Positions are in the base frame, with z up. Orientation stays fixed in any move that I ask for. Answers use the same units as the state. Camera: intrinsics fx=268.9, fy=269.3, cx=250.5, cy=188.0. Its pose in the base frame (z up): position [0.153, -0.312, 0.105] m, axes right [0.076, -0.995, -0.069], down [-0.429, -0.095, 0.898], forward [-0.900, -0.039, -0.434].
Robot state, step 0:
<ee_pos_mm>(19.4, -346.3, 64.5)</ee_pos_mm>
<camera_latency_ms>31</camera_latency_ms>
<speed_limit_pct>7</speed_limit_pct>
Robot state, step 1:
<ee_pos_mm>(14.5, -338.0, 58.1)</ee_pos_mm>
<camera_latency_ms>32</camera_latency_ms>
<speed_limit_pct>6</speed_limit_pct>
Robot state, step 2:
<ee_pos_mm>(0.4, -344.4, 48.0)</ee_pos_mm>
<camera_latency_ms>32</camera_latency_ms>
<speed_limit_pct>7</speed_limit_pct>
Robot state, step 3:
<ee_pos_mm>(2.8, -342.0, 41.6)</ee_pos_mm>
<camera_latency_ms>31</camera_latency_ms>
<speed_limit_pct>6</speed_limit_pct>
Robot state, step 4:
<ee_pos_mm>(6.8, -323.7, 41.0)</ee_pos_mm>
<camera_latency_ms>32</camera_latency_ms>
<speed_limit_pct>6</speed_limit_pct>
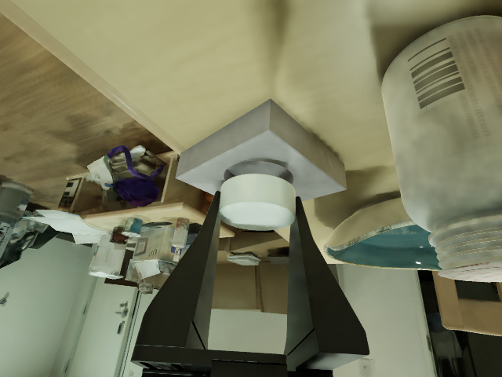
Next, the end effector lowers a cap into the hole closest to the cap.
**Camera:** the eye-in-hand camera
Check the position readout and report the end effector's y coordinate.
-323.7
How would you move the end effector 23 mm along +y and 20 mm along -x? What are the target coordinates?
(-13.2, -300.7, 41.0)
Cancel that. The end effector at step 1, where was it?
(14.5, -338.0, 58.1)
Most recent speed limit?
6%
